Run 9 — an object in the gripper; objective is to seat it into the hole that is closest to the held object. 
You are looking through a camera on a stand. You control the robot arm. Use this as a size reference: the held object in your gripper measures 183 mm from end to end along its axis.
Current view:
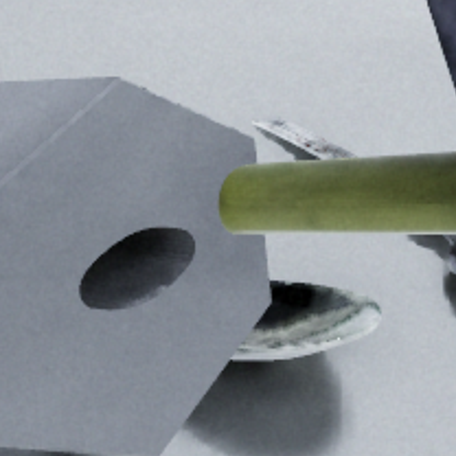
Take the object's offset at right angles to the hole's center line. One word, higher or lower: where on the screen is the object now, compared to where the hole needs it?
higher
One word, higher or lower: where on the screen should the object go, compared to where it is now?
lower
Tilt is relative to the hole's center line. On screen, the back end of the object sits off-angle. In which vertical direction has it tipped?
Up
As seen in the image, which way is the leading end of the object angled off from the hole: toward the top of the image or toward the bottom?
bottom
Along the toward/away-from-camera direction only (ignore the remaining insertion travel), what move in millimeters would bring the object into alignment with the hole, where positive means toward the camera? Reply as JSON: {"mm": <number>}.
{"mm": -4.2}
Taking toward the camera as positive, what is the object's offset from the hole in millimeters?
4.2 mm
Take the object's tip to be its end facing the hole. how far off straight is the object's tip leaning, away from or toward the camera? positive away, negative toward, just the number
-2.8°
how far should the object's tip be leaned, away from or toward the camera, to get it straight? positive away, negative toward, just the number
+2.8°
